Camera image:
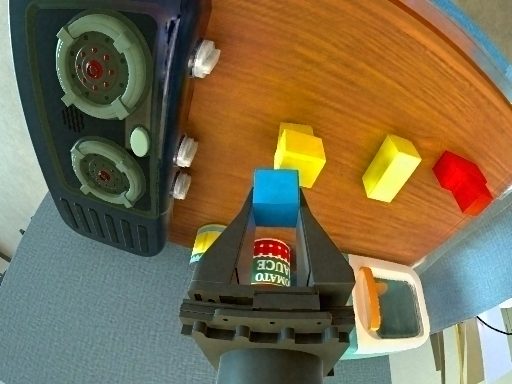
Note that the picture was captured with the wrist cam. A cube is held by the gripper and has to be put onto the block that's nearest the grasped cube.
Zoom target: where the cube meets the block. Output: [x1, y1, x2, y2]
[200, 100, 340, 240]
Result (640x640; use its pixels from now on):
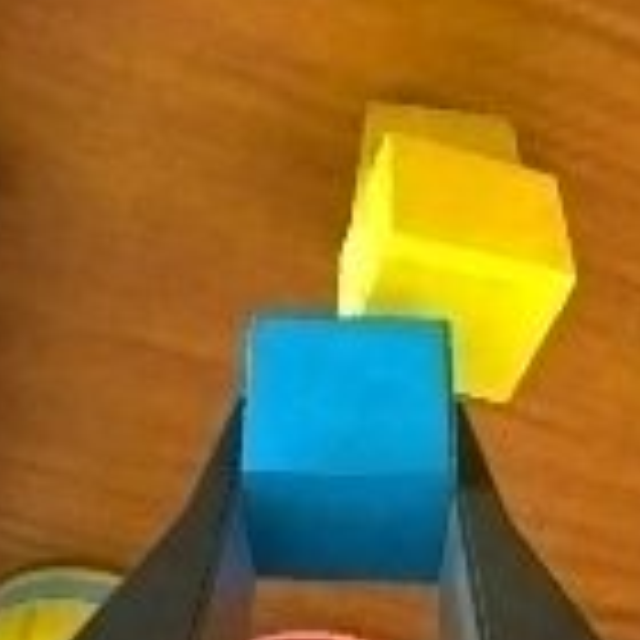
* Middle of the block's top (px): [453, 323]
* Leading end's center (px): [350, 375]
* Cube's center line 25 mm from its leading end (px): [345, 508]
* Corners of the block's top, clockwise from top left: [387, 228], [579, 279], [509, 407], [334, 366]
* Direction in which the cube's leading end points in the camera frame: [0.08, -0.79, 0.61]
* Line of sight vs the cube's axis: 50°
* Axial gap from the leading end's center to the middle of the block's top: 6.7 mm
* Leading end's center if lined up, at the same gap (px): [454, 352]
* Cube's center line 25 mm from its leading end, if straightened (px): [344, 497]
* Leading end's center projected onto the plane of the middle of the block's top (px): [351, 346]

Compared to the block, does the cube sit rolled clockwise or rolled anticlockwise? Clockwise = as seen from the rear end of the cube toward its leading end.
Anticlockwise

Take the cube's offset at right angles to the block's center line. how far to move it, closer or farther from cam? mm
closer, 4.9 mm

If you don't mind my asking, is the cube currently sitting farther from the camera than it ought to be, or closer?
farther

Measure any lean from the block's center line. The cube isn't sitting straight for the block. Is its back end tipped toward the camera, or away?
Away

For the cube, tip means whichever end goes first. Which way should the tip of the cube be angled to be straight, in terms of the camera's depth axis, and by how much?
Away from the camera, 6°
